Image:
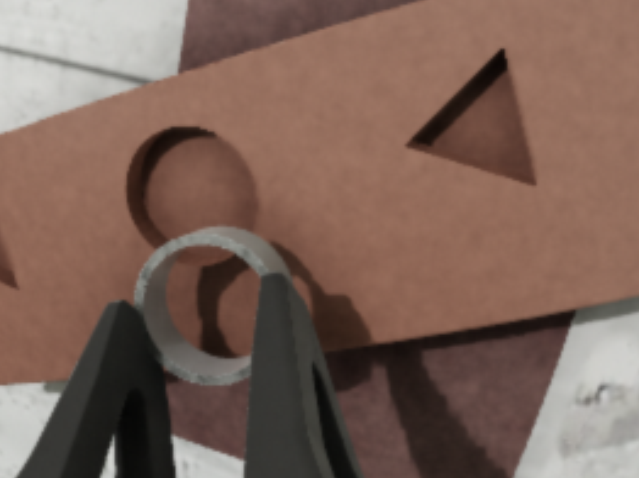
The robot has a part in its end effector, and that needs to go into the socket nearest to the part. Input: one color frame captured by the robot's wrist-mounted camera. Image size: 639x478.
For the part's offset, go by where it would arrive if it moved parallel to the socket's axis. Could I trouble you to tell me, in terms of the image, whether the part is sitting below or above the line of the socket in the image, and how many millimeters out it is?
Below, 15.5 mm

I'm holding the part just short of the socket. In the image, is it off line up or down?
down

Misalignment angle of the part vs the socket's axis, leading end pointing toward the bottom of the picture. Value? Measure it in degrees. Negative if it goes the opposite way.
+9.9

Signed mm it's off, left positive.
-12.1 mm

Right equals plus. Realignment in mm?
-12.1 mm

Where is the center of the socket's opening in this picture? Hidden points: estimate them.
(189, 197)

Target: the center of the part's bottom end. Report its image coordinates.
(224, 298)

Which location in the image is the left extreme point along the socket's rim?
(125, 190)

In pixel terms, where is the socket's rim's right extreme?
(257, 204)

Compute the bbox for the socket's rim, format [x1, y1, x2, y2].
[126, 126, 257, 265]

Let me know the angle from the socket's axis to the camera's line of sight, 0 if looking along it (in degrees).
28.7

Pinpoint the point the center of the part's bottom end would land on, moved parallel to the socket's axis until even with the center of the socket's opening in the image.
(245, 277)

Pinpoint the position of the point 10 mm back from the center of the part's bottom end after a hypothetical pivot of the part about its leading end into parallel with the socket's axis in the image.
(203, 318)
